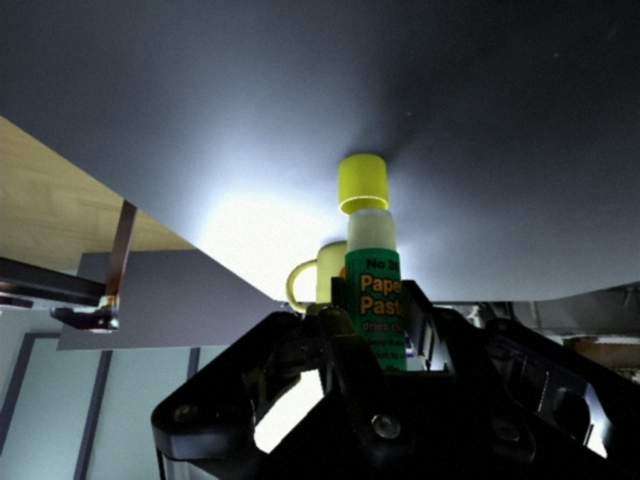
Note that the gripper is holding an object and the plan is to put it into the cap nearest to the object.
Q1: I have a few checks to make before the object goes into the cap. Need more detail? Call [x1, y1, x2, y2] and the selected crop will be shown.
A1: [200, 140, 470, 410]
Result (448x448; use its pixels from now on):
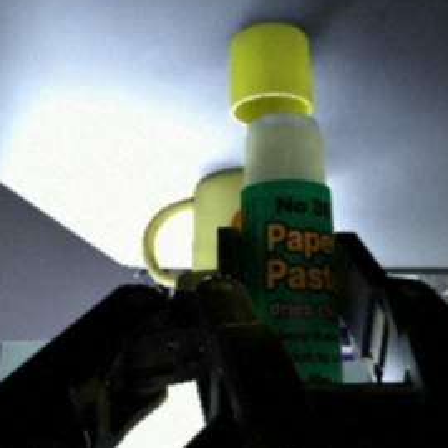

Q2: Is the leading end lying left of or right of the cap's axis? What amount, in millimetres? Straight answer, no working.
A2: 3.8 mm right

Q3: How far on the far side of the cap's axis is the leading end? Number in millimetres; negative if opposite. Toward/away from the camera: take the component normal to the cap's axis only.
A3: -6.4
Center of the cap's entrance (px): (271,112)
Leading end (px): (282,127)
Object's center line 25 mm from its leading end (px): (285,194)
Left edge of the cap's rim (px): (233,114)
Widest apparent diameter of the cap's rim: 76 px
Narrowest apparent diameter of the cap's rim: 31 px
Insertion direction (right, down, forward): [0.01, -0.95, 0.32]
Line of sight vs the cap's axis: 65.2 degrees
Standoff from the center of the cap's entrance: 8.9 mm
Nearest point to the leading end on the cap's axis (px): (272,134)
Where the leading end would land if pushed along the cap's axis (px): (281,104)
